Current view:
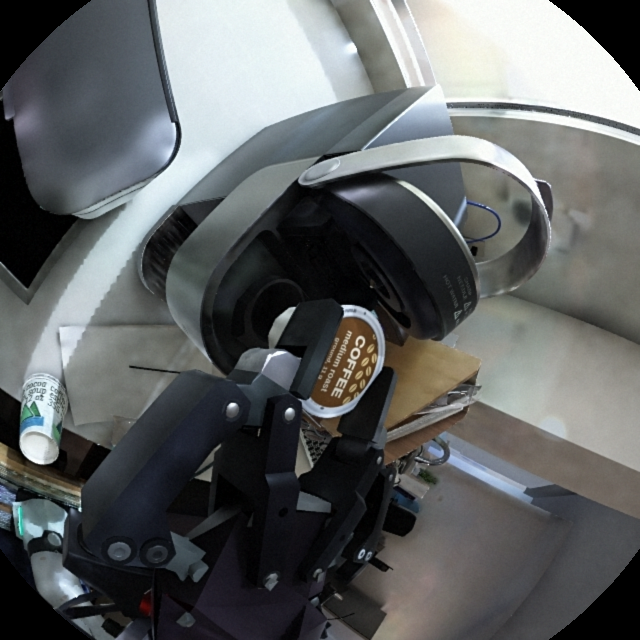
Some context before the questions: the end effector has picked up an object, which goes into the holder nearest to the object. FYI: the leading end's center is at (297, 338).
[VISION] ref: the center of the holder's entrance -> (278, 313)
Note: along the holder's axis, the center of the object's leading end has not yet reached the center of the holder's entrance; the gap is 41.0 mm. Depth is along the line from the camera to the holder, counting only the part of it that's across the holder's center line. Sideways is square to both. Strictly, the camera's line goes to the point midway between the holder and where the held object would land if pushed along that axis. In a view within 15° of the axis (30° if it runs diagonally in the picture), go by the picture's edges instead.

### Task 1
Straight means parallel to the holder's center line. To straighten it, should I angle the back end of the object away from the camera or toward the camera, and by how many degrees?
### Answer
Away from the camera, 15 degrees

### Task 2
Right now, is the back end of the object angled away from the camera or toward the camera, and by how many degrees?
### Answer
Toward the camera, 15 degrees

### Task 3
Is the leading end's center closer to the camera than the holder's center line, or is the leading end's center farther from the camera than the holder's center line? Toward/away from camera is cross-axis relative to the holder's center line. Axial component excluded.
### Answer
closer

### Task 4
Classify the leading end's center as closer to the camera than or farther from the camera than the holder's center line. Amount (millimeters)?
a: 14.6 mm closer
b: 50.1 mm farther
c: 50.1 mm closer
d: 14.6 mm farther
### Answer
a
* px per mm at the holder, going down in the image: 1.4
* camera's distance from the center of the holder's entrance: 19.4 cm
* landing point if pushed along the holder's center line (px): (258, 316)
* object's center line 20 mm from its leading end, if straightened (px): (321, 351)
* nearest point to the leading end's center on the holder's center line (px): (318, 333)
